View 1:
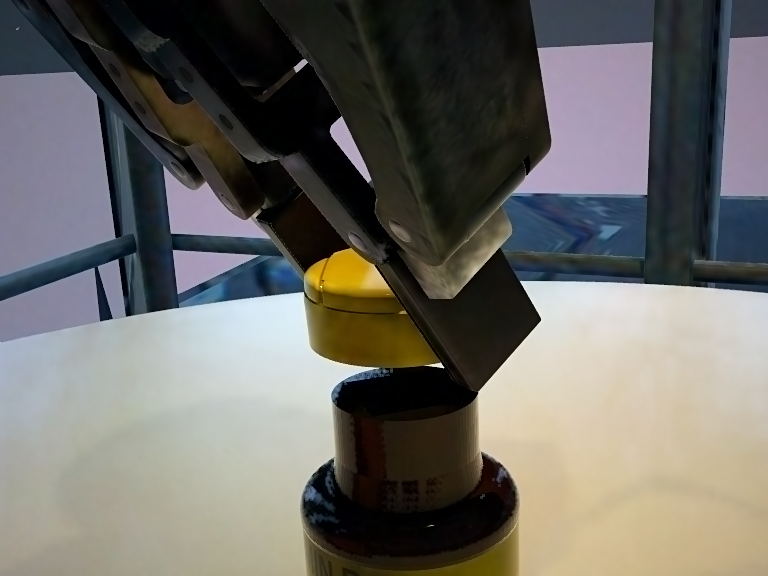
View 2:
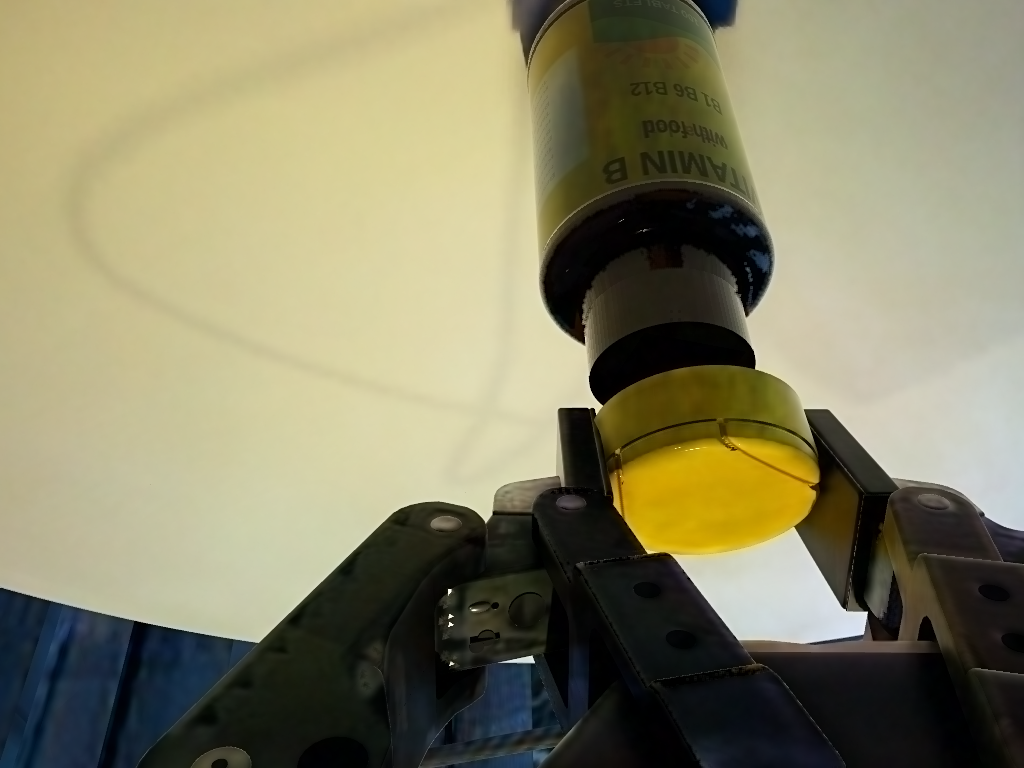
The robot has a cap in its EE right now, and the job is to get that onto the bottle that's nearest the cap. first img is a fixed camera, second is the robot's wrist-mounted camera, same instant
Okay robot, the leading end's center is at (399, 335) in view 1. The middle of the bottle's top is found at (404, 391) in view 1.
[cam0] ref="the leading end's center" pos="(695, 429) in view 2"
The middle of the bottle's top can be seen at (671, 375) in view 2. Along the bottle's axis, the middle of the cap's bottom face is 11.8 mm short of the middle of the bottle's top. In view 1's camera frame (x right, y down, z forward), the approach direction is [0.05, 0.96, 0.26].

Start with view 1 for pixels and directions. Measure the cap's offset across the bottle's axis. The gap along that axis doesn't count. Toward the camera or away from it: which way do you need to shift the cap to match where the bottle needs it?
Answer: Toward

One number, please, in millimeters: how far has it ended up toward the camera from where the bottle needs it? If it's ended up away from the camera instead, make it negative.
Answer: -3 mm

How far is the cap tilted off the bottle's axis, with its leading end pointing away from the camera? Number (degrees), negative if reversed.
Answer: 1

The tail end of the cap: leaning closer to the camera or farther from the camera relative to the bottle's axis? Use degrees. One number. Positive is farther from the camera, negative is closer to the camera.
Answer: -1
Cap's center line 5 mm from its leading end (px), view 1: (398, 313)
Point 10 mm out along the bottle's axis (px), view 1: (402, 347)
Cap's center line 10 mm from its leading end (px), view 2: (702, 475)
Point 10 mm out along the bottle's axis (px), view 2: (678, 417)
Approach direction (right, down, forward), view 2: [-0.02, -0.81, 0.59]
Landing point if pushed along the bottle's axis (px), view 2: (686, 379)
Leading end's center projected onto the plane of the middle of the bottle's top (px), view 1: (401, 385)
